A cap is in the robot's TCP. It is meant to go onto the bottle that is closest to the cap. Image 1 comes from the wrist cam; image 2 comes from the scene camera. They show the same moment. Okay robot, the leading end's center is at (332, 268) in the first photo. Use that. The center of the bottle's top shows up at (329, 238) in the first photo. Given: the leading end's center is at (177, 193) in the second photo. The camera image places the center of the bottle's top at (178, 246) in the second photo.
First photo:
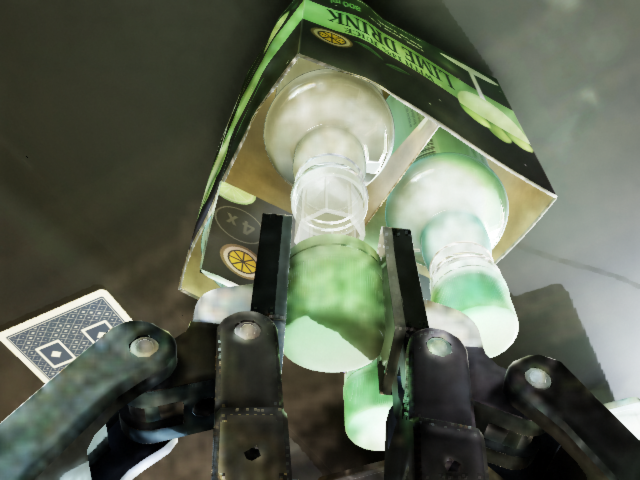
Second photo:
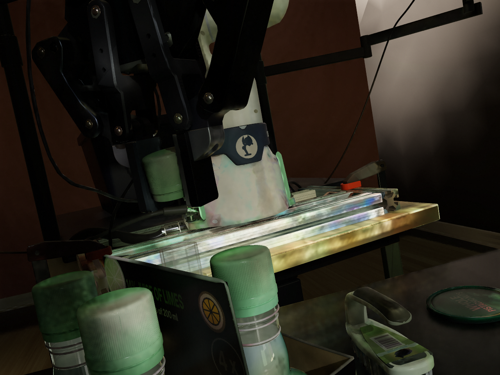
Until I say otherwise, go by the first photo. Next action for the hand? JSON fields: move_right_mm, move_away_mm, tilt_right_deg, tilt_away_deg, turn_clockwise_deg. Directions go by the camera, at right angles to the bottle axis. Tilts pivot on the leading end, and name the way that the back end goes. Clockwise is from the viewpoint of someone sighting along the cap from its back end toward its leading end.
{"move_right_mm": -0.7, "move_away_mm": 9.1, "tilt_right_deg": 1, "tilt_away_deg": -10, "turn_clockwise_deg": 0}
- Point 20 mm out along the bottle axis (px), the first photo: (329, 280)
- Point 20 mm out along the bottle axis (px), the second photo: (170, 209)
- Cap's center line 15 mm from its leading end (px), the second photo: (169, 166)
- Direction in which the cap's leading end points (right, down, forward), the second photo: [0.24, 0.93, 0.27]
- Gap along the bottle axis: 26.8 mm
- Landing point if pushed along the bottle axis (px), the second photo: (187, 242)
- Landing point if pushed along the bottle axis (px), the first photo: (331, 211)
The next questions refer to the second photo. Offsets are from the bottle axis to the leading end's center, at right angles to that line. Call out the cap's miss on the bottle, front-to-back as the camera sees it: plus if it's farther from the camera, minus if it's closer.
+7.6 mm
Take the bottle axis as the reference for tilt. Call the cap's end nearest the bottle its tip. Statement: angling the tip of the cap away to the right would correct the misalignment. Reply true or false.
false
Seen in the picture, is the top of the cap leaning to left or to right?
left
